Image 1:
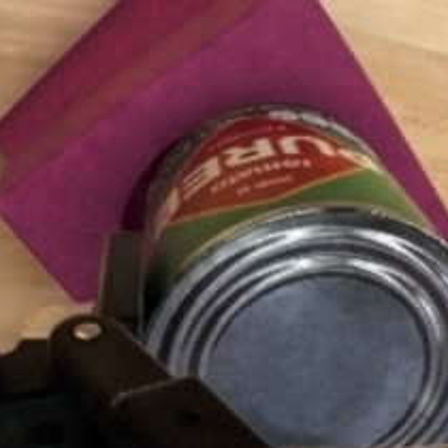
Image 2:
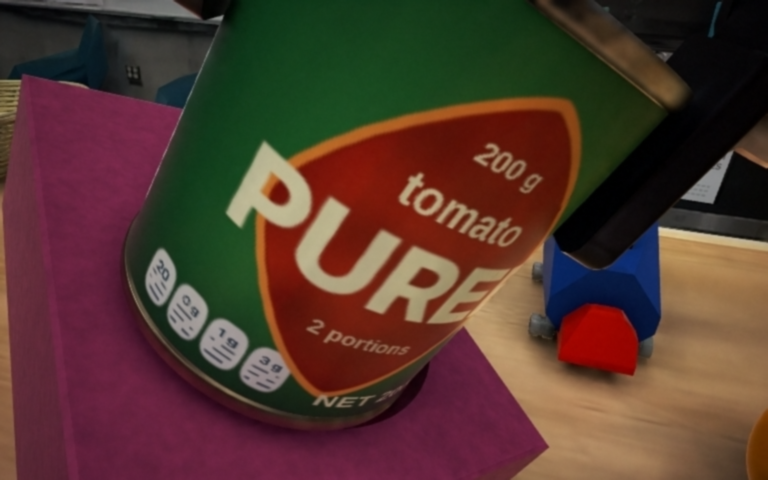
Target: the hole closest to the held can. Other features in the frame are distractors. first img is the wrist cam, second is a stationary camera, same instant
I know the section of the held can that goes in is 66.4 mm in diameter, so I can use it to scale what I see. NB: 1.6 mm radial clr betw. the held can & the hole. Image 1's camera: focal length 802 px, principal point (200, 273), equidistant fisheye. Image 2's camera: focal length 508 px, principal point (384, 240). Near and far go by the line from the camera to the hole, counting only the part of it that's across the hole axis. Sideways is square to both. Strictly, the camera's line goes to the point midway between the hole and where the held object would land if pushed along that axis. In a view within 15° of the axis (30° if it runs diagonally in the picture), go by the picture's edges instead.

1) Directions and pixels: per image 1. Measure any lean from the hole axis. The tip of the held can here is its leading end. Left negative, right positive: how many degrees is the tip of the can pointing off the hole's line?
3.3°
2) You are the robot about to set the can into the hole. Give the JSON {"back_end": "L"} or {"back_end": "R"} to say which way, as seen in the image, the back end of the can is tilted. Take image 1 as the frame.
{"back_end": "L"}
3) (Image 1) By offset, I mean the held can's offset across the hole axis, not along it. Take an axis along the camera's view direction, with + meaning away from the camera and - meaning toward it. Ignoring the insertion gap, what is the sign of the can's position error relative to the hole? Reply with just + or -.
-
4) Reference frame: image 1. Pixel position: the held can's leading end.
(270, 226)
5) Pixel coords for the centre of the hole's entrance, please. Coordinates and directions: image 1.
(250, 242)
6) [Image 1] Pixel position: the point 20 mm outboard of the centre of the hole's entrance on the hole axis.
(264, 273)
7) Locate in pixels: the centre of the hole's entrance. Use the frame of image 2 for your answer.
(302, 292)
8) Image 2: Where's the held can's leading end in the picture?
(283, 291)
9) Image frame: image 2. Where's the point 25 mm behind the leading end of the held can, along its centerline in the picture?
(340, 207)
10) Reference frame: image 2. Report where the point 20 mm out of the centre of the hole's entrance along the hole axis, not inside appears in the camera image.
(340, 228)
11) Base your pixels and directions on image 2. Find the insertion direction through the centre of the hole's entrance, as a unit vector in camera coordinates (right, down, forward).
[-0.48, 0.73, 0.49]
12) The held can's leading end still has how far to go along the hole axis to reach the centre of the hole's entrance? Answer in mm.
2.7 mm
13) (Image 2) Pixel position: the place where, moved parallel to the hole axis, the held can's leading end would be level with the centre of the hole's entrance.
(279, 299)
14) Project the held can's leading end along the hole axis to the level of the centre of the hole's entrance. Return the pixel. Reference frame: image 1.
(268, 222)
